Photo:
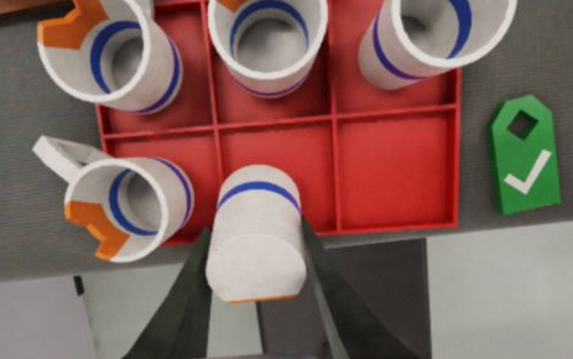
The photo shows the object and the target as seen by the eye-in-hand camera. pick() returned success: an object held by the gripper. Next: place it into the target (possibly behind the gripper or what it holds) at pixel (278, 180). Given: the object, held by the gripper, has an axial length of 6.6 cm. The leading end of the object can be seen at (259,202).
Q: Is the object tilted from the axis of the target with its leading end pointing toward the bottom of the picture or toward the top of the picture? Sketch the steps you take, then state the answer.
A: Leading end at (259,202)
50 mm back along its center line: (257,252)
If it were straight, that would be at (252,221)
The difference has a component of 32.4 px toward the bottom of the picture
At about 2.01 px/mm, that's 32.4 / 2.01 = 16.1 mm
Its back end leans asin(16.1 / 50) = 19° that way, so its leading end points toward the top of the picture
Answer: up

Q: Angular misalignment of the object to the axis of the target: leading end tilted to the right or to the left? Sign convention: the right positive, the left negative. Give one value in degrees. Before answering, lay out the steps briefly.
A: Leading end at (259,202)
50 mm back along its center line: (257,252)
If it were straight, that would be at (252,221)
The difference has a component of 3.8 px to the right
At about 2.08 px/mm, that's 3.8 / 2.08 = 1.8 mm
Its back end leans asin(1.8 / 50) = 2° that way, so its leading end points to the left
Answer: -2

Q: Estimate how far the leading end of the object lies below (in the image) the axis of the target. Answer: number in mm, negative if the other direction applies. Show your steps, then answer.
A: Leading end at (259,202), target at (278,180)
Gap along the axis ≈ 11.9 mm
Pushed straight in, it lands at (260,199)
Its miss has a component of 18.5 px toward the bottom of the picture
Scale that way ≈ 1.45 px/mm
Offset = 18.5 / 1.45 = 12.8 mm
Answer: 12.8
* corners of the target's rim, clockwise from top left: (217,128), (332,118), (337,231), (229,238)
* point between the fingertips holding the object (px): (255,227)
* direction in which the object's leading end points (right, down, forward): [0.00, -0.47, 0.89]
